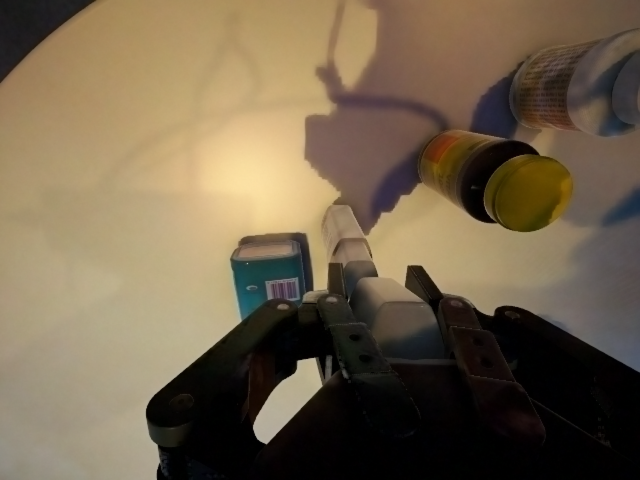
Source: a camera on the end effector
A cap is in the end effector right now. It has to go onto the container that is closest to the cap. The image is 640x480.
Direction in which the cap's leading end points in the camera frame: [-0.05, -0.07, 1.00]
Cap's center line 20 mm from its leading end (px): (386, 341)
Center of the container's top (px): (358, 291)
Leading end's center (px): (375, 325)
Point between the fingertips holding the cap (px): (373, 280)
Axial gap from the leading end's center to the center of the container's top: 38 mm

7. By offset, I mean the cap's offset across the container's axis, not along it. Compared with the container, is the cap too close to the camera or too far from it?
Too close

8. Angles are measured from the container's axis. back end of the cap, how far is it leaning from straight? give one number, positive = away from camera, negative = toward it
-19°

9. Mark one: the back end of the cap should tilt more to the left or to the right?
left
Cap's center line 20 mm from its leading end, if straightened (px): (386, 356)
